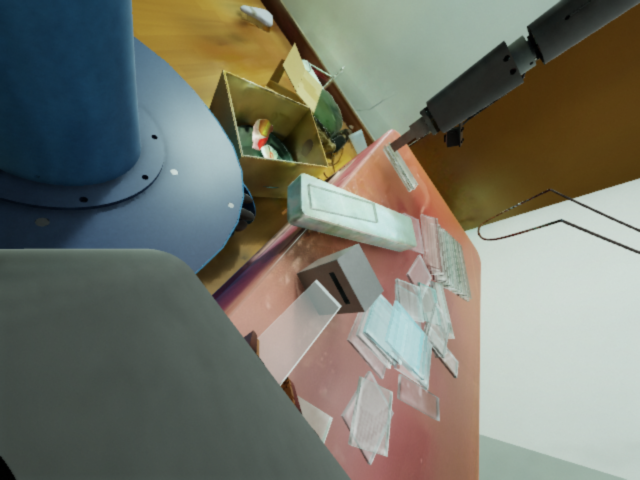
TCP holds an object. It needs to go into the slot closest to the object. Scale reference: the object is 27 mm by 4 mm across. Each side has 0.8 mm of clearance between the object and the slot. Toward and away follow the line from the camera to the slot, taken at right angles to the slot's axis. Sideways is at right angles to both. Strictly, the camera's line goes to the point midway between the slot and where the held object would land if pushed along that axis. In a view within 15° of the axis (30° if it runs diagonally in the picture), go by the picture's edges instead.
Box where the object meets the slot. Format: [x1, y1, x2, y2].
[190, 220, 350, 380]
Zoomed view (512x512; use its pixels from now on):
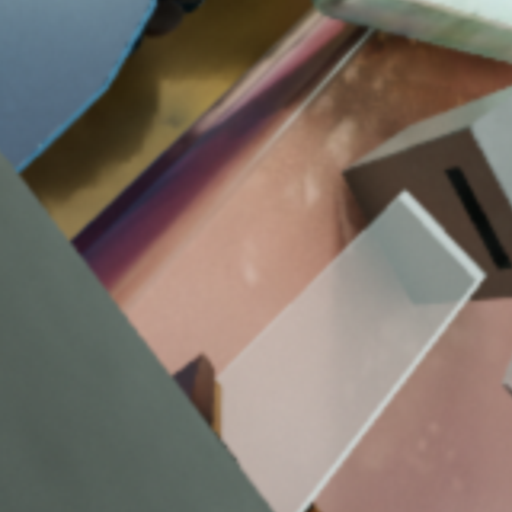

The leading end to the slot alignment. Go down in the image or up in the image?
Down

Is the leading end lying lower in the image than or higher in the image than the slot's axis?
Higher

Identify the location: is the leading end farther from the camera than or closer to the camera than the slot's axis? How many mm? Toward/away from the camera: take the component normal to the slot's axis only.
Farther, 0.2 mm

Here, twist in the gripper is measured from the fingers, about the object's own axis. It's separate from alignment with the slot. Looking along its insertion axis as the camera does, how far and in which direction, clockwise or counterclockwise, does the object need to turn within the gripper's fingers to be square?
It needs to turn 16° clockwise in the fingers.

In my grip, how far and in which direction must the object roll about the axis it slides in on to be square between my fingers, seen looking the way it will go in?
16° clockwise

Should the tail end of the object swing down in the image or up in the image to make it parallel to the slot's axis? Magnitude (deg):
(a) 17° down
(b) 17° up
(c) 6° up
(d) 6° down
c

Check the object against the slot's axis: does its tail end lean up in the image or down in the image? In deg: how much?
Down, 6°

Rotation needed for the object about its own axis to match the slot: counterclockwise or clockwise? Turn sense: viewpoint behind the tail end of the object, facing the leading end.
Clockwise

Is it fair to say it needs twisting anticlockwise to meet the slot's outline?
No

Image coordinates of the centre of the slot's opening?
(478, 218)

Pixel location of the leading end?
(441, 235)

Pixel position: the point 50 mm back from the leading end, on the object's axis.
(295, 400)

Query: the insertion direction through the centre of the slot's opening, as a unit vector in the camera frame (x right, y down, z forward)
[0.64, -0.37, 0.67]

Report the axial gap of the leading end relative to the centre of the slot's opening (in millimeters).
11.9 mm

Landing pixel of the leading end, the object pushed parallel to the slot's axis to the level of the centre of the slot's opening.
(470, 210)

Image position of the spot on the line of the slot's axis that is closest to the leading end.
(449, 244)
